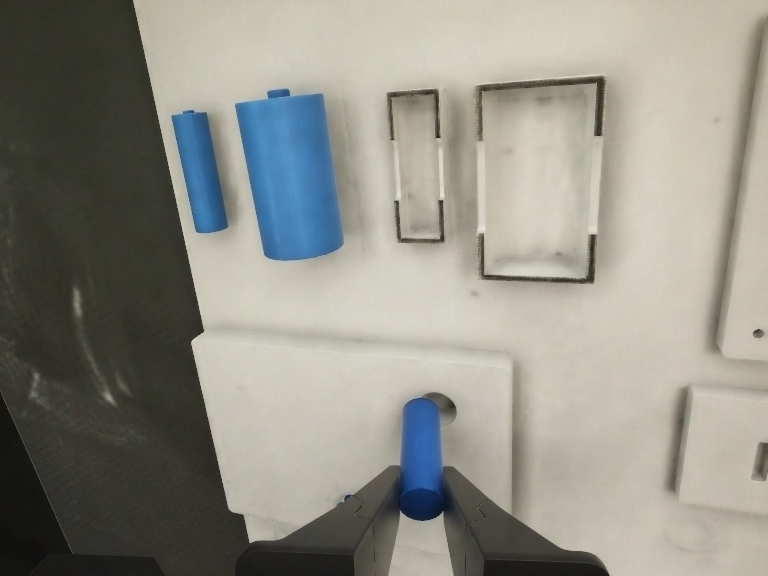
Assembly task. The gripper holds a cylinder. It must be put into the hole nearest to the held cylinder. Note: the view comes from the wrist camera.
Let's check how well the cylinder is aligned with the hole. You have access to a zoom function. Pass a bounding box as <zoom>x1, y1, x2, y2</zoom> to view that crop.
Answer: <zoom>310, 340, 510, 540</zoom>
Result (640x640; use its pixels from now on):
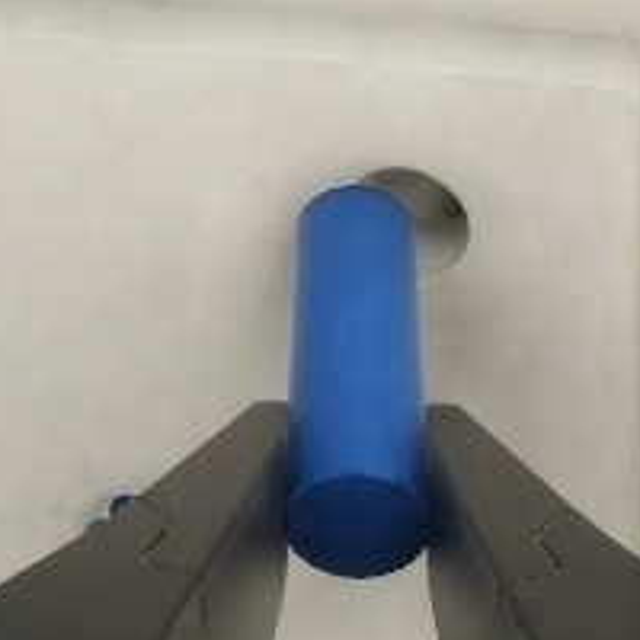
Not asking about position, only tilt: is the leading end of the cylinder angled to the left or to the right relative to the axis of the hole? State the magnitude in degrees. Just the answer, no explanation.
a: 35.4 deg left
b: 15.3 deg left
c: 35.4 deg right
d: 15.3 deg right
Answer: b
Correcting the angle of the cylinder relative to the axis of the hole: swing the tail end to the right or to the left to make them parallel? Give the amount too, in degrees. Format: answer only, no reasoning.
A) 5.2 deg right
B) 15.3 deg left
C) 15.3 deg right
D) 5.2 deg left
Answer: B
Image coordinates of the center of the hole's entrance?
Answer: (406, 223)
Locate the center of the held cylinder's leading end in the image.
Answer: (354, 233)
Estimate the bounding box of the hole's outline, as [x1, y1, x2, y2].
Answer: [344, 168, 467, 277]
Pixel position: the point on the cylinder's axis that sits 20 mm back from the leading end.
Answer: (355, 337)
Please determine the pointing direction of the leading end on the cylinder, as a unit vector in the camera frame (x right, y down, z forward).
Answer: [0.06, -0.42, 0.90]
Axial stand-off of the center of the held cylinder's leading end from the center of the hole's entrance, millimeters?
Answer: 4.3 mm
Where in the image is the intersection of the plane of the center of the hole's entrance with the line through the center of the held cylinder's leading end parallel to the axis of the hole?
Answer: (363, 214)
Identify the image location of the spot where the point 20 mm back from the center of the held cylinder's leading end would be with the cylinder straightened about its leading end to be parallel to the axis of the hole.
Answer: (312, 325)
